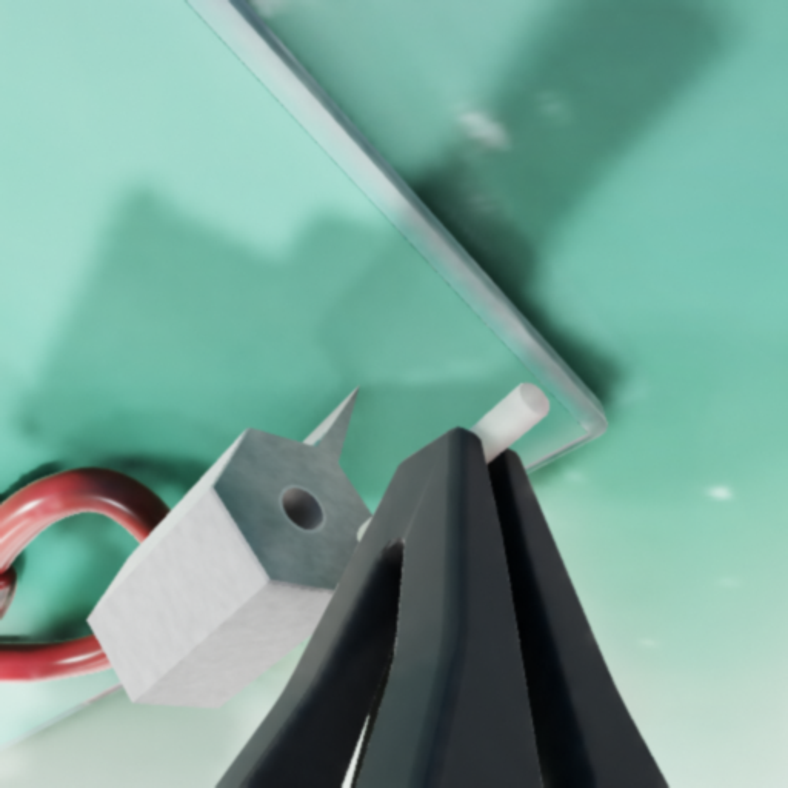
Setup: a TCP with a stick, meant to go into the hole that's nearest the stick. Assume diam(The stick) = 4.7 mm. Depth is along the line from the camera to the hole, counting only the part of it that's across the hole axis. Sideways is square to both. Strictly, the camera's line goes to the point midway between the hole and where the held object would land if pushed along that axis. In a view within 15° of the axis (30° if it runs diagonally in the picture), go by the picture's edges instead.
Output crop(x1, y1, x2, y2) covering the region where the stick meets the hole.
crop(170, 480, 470, 780)
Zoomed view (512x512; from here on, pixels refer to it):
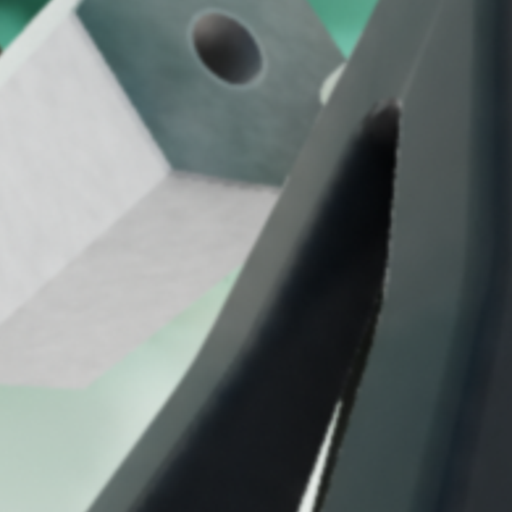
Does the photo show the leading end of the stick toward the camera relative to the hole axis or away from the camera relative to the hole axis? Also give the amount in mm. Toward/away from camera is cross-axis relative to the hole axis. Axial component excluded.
4.9 mm toward
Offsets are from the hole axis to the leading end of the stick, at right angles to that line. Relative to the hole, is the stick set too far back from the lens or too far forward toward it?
Too far forward toward the lens, 4.9 mm.
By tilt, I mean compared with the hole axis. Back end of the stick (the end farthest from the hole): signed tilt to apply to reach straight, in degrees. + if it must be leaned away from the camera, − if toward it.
9°
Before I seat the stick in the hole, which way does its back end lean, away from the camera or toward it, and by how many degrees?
Toward the camera, by 9 degrees.
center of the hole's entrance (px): (227, 48)
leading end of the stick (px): (342, 102)
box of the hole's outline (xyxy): [192, 13, 261, 84]
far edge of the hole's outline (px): (248, 31)
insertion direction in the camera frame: [-0.61, 0.59, 0.52]
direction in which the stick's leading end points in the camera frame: [-0.53, 0.55, 0.64]
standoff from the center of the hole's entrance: 10.0 mm
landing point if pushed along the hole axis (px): (275, 159)
